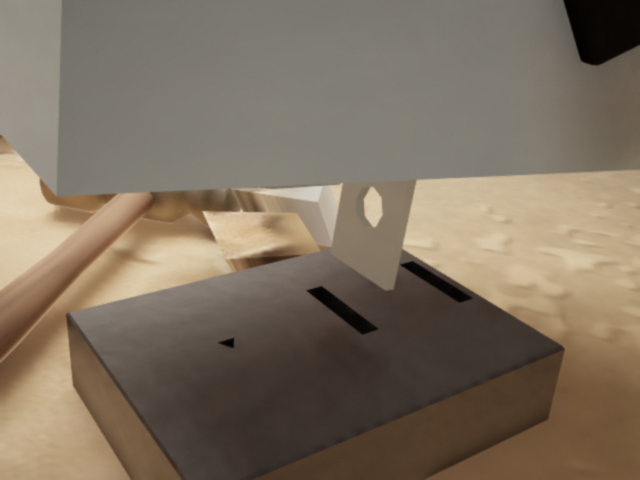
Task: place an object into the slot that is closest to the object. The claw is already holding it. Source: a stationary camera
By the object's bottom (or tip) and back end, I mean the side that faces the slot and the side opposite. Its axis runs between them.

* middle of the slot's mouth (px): [341, 309]
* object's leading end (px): [360, 271]
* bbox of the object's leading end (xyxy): [330, 253, 393, 290]
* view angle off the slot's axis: 59.8 degrees
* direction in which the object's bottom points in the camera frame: [-0.15, 0.93, 0.34]
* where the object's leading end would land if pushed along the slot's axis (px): [355, 324]
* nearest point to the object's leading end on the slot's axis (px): [345, 256]

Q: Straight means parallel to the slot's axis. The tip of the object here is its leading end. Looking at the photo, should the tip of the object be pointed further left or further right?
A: It should be pointed further right.

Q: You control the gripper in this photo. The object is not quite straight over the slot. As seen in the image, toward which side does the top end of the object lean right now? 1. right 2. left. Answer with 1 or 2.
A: 1

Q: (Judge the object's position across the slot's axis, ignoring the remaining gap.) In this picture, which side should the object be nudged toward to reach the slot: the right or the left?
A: It should be nudged toward the left.

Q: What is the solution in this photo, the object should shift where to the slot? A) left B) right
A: A

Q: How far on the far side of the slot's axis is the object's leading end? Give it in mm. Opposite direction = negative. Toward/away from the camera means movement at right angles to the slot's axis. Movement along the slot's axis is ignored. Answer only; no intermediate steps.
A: -8

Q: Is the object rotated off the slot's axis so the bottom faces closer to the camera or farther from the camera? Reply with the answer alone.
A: closer

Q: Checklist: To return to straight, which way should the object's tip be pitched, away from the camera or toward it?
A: The tip should be pitched 5.6° away from the camera.
